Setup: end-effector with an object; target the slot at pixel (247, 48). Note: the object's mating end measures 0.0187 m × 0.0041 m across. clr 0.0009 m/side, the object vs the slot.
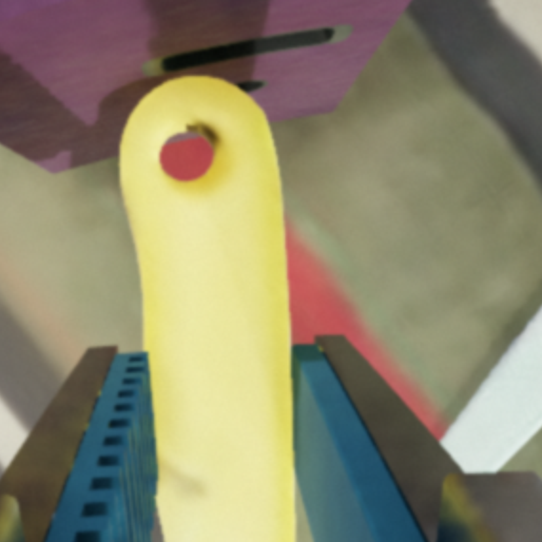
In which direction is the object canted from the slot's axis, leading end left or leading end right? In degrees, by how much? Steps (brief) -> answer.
Leading end at [190, 77]
50 mm back along its center line: [227, 476]
If it were straight, that would be at [279, 469]
The difference has a component of 51.8 px left
At about 7.9 px/mm, that's 51.8 / 7.9 = 6.6 mm
Its back end leans asin(6.6 / 50) = 8° that way, so its leading end points right
Answer: Right, 8 degrees

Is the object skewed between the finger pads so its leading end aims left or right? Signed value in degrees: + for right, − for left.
-2

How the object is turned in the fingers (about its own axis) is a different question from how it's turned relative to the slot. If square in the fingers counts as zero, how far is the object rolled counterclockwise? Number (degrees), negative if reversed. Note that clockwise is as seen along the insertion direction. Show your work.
Across its leading end, its midline runs from [150, 82] to [230, 74]
Square in the fingers, that would run from [150, 81] to [230, 74]
So it's rolled about 1° counterclockwise
Answer: +1

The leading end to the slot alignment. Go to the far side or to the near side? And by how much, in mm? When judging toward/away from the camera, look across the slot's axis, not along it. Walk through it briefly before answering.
Leading end at [190, 77], slot at [247, 48]
Gap along the axis ≈ 1.4 mm
Pushed straight in, it lands at [187, 67]
Its miss has a component of 5.5 px to the far side
Scale that way ≈ 2.37 px/mm
Offset = 5.5 / 2.37 = 2.3 mm
Answer: Near side, 2.3 mm

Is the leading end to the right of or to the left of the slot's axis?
Left

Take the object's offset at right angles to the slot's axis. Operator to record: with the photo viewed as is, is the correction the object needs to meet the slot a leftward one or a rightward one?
Rightward
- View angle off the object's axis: 74 degrees
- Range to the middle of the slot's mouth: 9.0 cm
